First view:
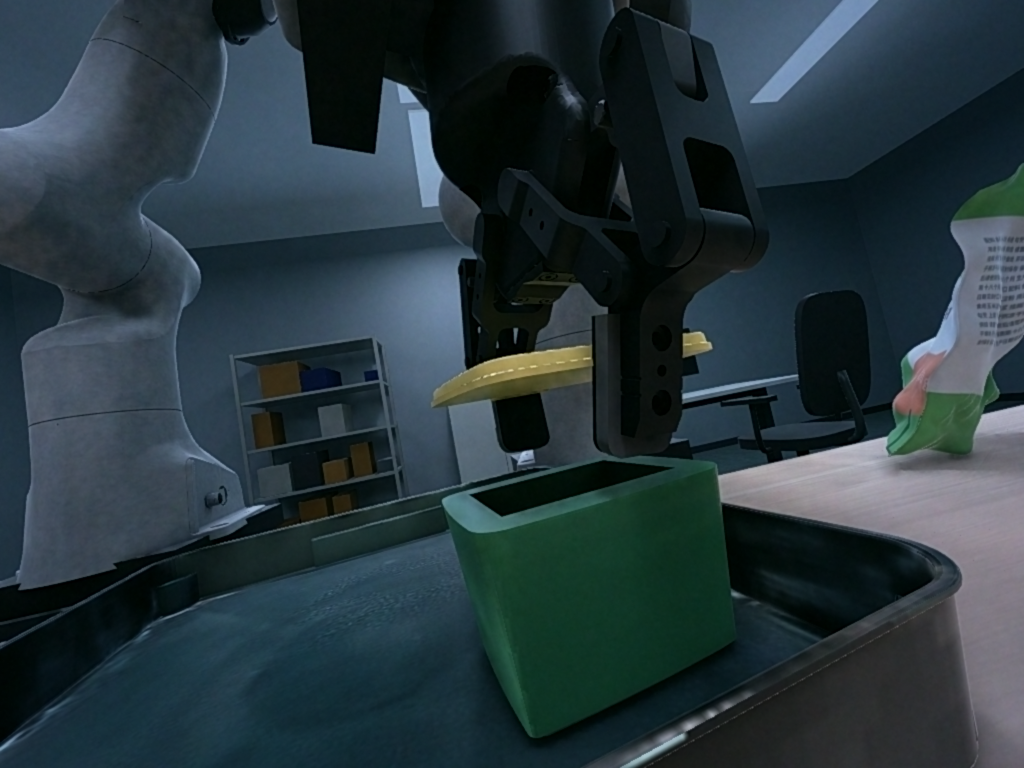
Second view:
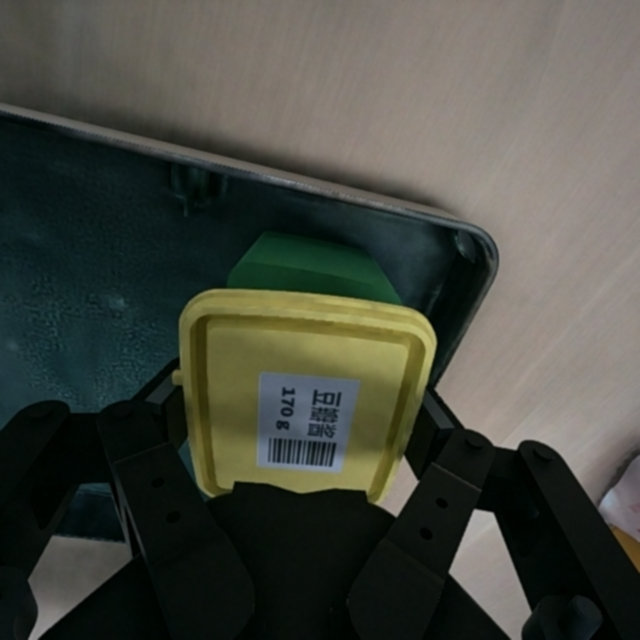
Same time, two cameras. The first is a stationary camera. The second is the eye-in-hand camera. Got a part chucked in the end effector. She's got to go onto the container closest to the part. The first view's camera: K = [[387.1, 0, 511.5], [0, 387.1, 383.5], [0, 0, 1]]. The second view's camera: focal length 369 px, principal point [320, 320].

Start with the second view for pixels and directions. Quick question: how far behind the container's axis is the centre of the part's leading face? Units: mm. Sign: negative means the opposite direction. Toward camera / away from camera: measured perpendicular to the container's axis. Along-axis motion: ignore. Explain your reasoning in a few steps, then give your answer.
The second view: leading end at [296, 411], container at [301, 362]
The first view: leading end at [561, 384], container at [565, 482]
Let g be the gap along the axis, d the offset away from the second view's camera, and s the offset to the right in the second view
s ≈ -0.5 mm
In the second view it looks 16.0 mm out along the axis: 0.62 g + 0.79 d = 16.0
In the first view it looks 34.8 mm out along the axis: 0.98 g - 0.1 d - 0.17 s = 34.8
Solving: g = 34.7 mm, d = -7.0 mm
Final answer: -7.0
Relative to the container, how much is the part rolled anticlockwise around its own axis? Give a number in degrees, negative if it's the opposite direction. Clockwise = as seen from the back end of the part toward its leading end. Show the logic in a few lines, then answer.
Across its leading end, its midline runs from [178, 401] to [411, 420]
Matched to the container, that would run from [177, 389] to [406, 431]
So it's rolled about 8° anticlockwise
Final answer: +8
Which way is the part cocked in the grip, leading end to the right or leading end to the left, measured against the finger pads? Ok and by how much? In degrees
right, 1 deg
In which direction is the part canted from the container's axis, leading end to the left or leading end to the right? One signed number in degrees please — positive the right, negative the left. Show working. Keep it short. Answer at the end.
Leading end at [296, 411]
10 mm back along its center line: [294, 435]
If it were straight, that would be at [294, 435]
The difference has a component of 0.3 px to the left
At about 3.26 px/mm, that's 0.3 / 3.26 = 0.1 mm
Its back end leans asin(0.1 / 10) = 1° that way, so its leading end points to the right
Final answer: +1
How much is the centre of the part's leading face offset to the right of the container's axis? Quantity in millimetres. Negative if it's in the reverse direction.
-0.5
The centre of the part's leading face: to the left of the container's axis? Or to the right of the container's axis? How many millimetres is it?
left, 0.5 mm
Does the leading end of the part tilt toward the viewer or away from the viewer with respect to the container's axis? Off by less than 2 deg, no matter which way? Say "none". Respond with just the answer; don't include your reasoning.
none
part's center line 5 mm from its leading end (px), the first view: [558, 370]
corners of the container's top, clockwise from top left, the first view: [436, 497], [615, 453], [739, 463], [465, 541]
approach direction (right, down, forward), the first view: [0.19, 0.98, -0.07]
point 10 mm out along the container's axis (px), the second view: [300, 378]
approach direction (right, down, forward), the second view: [0.00, -0.52, 0.85]
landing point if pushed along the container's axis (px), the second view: [300, 349]
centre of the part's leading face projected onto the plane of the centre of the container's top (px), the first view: [580, 477]
